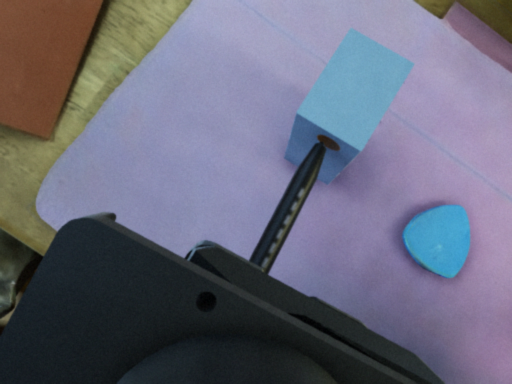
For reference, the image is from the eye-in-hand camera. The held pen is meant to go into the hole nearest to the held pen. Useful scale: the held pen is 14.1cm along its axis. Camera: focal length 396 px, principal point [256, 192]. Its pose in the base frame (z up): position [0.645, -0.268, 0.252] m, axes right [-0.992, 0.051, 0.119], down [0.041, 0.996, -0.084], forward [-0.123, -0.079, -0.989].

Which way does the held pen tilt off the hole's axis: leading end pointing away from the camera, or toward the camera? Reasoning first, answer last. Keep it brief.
If it were straight, the held pen would be seen about 71° from end-on
It's seen about 74° from end-on
Its rear end leans 74 - 71 = 3° away from the camera, so its leading end points toward the camera
Answer: Toward
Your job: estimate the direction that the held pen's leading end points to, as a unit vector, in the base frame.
[-0.51, -0.86, 0.04]
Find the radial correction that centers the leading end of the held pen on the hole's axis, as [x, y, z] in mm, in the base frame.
[-2.1, 1.5, -1.8]
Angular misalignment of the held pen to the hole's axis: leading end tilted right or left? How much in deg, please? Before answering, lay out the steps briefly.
Leading end at [323, 141]
50 mm back along its center line: [273, 238]
If it were straight, that would be at [265, 233]
The difference has a component of 8.9 px right
At about 2.25 px/mm, that's 8.9 / 2.25 = 4.0 mm
Its rear end leans asin(4.0 / 50) = 5° that way, so its leading end points left
Answer: Left, 5°
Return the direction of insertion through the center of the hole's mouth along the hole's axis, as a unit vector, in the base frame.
[-0.58, -0.81, 0.00]
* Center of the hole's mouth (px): [328, 142]
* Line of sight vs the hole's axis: 71°
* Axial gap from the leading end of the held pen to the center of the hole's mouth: 1.4 mm
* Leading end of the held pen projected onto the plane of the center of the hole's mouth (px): [324, 138]
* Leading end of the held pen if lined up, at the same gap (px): [326, 145]
